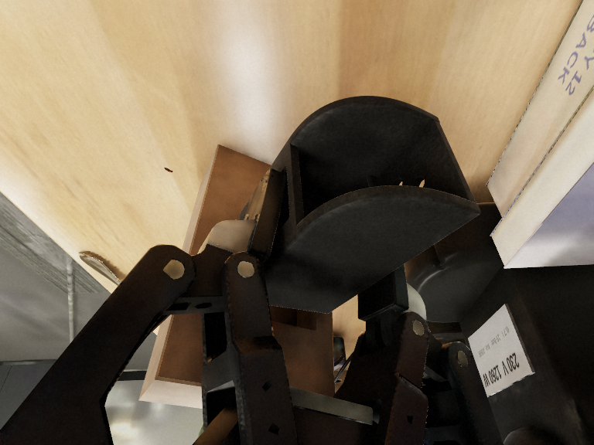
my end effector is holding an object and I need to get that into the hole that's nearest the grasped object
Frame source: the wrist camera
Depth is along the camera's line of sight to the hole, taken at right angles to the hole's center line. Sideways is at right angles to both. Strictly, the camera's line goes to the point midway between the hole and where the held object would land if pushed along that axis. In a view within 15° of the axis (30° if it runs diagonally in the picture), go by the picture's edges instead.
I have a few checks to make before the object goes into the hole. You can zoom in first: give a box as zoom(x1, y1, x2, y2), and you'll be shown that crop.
zoom(80, 130, 390, 440)
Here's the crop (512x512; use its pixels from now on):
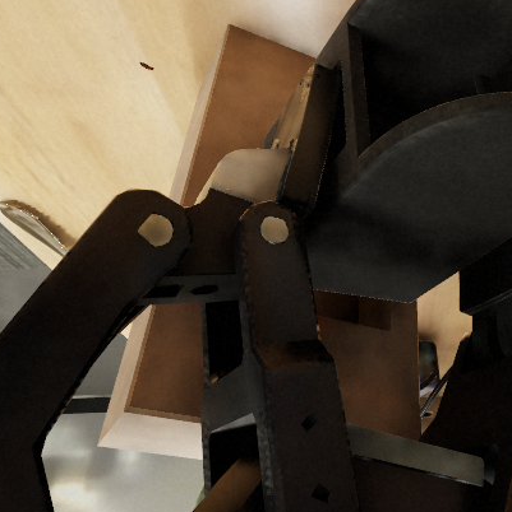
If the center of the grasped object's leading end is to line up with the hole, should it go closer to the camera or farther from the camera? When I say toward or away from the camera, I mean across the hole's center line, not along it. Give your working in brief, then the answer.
Leading end at x=336, y=218, hole at x=320, y=236
Gap along the axis ≈ 8.3 mm
Pushed straight in, it lands at x=323, y=231
Its miss has a component of 5.6 px farther from the camera
Scale that way ≈ 2.8 px/mm
Offset = 5.6 / 2.8 = 2.0 mm
Final answer: closer
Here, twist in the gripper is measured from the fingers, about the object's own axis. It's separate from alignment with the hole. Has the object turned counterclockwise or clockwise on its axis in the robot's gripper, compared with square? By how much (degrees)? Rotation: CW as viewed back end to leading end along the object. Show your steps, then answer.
Across its leading end, its midline runs from x=261, y=202 to x=402, y=232
Square in the fingers, that would run from x=263, y=192 to x=402, y=242
So it's rolled about 9° counterclockwise
Final answer: counterclockwise, 9°
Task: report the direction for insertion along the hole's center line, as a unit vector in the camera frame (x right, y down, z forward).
[-0.46, 0.54, 0.70]
